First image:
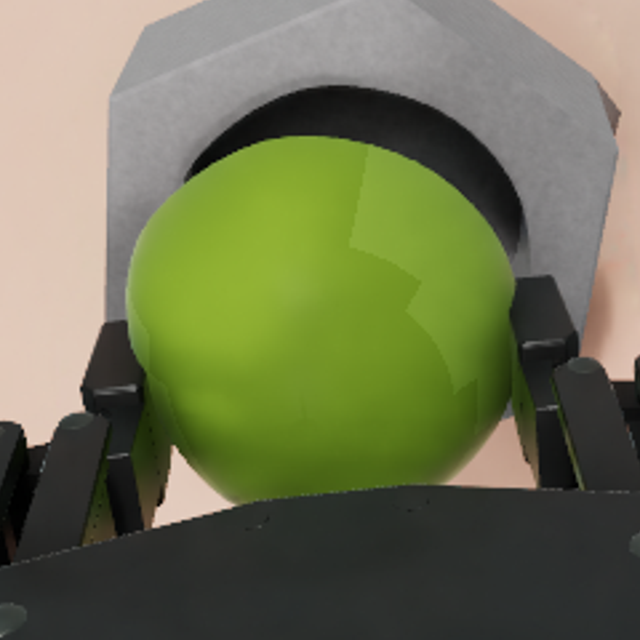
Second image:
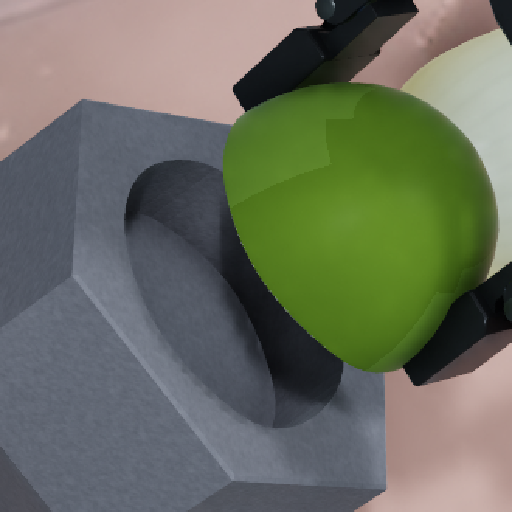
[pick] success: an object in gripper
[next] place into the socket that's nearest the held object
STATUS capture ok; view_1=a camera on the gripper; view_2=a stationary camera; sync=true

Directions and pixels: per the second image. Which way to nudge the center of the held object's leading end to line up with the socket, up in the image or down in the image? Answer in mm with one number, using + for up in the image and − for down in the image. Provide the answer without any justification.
2.0

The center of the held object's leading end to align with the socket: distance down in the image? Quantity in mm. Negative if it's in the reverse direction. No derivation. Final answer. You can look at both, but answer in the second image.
-2.0

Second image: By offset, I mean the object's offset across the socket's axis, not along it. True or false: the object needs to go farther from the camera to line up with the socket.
True

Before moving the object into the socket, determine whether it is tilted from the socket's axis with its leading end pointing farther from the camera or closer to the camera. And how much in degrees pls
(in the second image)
1° farther
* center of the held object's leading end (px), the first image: (326, 321)
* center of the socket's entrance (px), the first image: (353, 256)
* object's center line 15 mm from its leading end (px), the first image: (320, 378)
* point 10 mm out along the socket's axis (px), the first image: (351, 288)
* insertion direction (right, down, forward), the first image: [-0.03, -0.45, 0.89]
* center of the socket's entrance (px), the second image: (237, 293)
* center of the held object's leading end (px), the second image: (335, 239)
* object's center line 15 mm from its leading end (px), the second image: (397, 194)
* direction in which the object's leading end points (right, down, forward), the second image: [-0.69, 0.50, 0.52]
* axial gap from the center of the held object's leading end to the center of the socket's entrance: 24.3 mm
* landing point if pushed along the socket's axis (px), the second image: (236, 308)
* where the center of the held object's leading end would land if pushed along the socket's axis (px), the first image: (333, 242)

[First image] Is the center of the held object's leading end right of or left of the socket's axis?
left

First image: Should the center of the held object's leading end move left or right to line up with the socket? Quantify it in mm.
3.2 mm right
